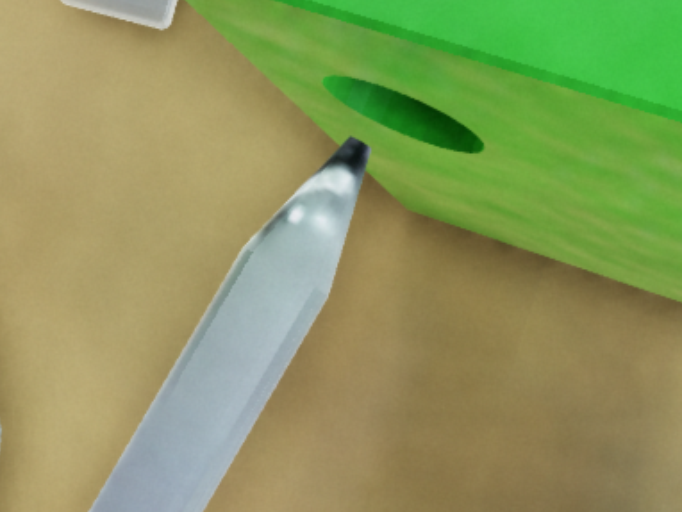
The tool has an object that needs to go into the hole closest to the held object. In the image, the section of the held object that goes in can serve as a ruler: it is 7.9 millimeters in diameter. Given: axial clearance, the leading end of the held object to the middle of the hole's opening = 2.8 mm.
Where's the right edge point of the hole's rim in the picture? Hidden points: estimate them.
[484, 150]

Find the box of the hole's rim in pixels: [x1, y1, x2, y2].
[322, 75, 484, 153]

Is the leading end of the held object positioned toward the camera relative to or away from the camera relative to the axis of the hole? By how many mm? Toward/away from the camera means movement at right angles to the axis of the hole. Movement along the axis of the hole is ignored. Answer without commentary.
2.8 mm away

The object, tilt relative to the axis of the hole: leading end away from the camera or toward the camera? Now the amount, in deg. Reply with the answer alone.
5° toward

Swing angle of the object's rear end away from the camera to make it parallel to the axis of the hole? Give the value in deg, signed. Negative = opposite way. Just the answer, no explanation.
-5

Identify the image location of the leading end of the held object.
[360, 142]

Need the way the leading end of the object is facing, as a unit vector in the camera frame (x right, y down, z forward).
[0.49, -0.87, 0.03]

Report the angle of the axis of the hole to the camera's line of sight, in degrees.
78

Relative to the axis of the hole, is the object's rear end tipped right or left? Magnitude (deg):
7° left

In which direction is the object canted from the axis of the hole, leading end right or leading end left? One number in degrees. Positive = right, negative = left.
+7

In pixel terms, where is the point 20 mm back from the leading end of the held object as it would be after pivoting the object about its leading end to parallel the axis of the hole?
[262, 372]

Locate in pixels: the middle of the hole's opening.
[403, 115]

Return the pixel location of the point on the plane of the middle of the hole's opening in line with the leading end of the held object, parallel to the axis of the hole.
[374, 110]

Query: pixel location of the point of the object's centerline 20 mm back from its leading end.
[236, 359]
